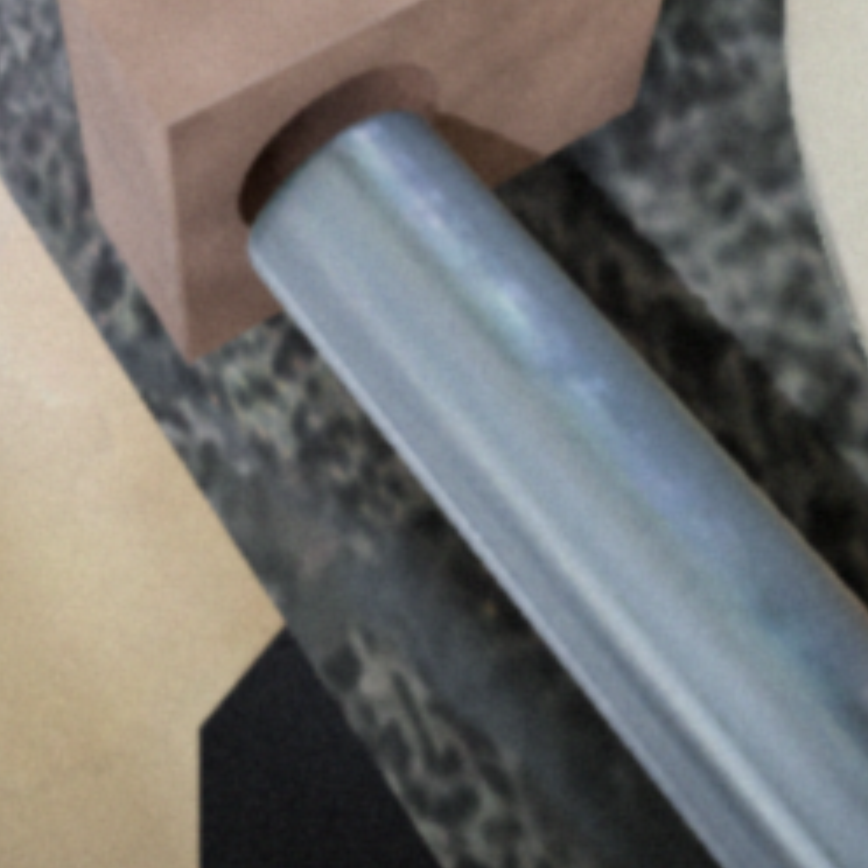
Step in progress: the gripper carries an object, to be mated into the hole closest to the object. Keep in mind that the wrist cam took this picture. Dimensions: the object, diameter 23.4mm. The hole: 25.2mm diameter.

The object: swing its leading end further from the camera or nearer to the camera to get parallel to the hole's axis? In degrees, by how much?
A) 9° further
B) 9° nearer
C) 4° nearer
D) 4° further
D
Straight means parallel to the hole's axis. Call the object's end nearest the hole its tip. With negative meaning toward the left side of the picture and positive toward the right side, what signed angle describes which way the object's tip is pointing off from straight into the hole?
-3°
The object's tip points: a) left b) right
a
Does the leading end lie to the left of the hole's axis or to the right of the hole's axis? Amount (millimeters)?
Left, 3 mm
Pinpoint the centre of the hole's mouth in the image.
(341, 150)
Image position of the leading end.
(337, 187)
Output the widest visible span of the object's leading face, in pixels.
227 px
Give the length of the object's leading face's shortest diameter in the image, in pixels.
83 px
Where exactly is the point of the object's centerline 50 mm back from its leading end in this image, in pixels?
(665, 579)
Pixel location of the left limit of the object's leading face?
(249, 262)
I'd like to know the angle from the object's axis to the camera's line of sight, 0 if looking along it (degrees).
68°
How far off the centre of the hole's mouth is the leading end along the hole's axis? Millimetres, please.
3 mm
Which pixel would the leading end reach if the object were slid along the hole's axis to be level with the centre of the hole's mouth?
(320, 165)
